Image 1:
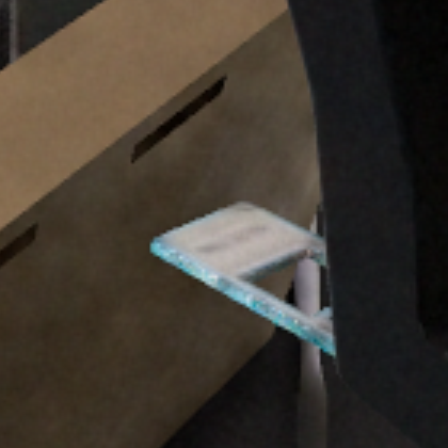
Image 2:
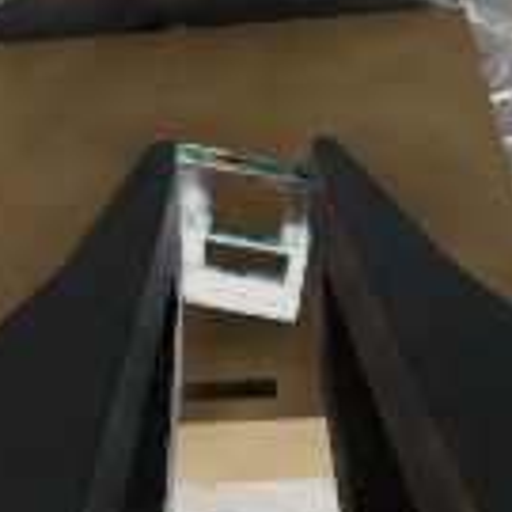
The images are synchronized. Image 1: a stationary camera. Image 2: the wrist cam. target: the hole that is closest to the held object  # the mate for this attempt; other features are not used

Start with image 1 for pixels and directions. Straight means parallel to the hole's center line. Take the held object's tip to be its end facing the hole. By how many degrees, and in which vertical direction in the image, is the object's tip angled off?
2° down

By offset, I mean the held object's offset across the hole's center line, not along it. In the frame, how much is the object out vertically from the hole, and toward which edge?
8.9 mm, toward the bottom edge

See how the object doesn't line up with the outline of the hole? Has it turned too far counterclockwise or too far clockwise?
clockwise

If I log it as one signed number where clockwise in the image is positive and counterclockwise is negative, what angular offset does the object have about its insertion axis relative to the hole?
10°

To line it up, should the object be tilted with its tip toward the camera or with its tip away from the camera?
Tilt it 14° with its tip toward the camera.

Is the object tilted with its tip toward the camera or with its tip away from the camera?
It's tilted 14° with its tip away from the camera.

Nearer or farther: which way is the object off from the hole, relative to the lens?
Farther

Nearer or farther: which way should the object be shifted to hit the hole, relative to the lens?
Nearer

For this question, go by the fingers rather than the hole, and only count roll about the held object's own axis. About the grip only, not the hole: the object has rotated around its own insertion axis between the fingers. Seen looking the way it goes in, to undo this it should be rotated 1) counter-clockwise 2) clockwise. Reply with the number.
1
